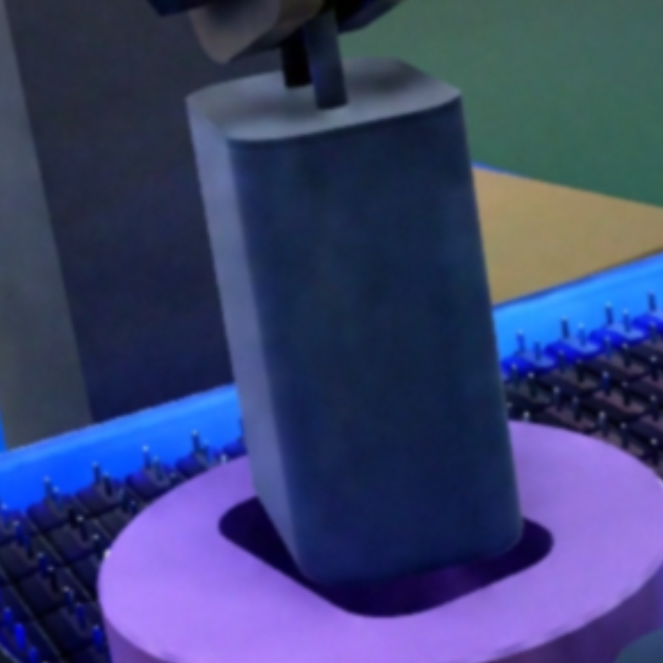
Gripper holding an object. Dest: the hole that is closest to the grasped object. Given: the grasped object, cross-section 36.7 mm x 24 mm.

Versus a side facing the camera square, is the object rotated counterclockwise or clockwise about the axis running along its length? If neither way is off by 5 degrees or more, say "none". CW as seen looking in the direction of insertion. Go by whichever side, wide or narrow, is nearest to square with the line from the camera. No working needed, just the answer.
counterclockwise
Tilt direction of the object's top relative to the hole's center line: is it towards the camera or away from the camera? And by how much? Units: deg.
2 degrees away
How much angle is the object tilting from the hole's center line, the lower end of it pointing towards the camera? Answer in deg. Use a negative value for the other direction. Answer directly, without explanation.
2
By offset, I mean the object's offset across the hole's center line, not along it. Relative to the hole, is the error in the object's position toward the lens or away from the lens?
Away from the lens
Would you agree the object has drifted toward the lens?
No
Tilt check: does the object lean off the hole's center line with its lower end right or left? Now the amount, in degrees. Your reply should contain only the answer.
1 degree left
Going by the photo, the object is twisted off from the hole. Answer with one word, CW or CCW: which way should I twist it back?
CCW
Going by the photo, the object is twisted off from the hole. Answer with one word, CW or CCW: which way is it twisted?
CW
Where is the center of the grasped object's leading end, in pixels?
(382, 514)
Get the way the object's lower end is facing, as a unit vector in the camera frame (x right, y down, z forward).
[0.18, 0.96, 0.22]
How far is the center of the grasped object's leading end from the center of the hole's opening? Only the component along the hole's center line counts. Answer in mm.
0.7 mm
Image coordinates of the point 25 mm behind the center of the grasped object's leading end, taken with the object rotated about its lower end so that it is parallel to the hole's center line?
(345, 301)
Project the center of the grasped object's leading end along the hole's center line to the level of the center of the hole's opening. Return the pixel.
(383, 520)
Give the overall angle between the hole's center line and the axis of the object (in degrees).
2
